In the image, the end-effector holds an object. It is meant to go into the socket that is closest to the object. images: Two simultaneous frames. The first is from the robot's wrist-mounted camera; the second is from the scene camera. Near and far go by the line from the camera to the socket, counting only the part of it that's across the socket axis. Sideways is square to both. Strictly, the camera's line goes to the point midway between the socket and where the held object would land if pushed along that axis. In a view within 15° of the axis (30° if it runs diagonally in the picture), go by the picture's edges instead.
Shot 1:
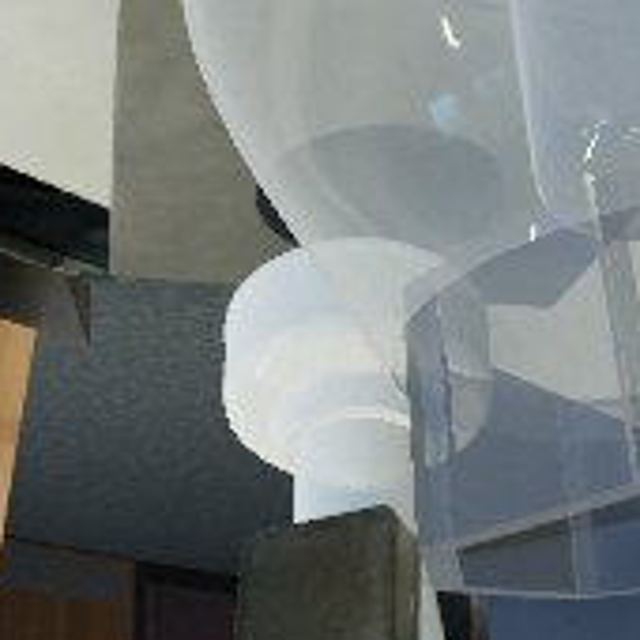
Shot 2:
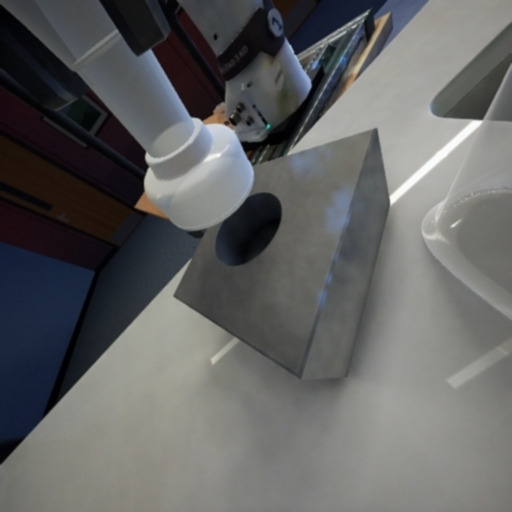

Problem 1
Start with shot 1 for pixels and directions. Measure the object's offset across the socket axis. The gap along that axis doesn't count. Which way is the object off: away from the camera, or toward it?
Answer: away
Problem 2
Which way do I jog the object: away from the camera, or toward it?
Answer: toward
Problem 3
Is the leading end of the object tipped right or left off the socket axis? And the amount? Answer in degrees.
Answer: 0°
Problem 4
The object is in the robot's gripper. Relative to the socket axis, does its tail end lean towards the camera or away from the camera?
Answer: Towards
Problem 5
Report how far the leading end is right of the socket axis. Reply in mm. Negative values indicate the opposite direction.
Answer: -5
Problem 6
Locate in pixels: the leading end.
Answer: [357, 332]
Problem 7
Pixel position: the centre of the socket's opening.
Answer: [382, 199]
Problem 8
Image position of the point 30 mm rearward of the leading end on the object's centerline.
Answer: [361, 493]
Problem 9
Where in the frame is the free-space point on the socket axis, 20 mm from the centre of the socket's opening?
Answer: [388, 307]
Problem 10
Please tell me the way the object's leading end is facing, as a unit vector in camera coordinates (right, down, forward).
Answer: [-0.03, -0.73, 0.68]
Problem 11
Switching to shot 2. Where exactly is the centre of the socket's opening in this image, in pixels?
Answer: [244, 227]
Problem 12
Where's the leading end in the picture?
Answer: [209, 190]
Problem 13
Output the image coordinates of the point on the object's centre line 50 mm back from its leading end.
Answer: [84, 23]
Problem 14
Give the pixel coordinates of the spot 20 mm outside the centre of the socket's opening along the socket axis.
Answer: [215, 202]
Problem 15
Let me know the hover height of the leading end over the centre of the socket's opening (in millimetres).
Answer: 23 mm
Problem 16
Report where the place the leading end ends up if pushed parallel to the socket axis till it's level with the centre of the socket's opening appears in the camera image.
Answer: [243, 220]
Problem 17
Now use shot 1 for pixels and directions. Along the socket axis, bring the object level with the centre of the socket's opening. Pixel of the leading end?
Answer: [352, 208]
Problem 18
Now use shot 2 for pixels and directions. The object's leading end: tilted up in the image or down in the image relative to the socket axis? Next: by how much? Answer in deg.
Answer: Down, 11°
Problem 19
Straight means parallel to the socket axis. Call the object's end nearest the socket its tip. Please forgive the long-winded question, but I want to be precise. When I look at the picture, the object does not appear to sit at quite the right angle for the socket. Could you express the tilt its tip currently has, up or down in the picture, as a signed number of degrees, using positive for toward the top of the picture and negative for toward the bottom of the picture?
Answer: -11°
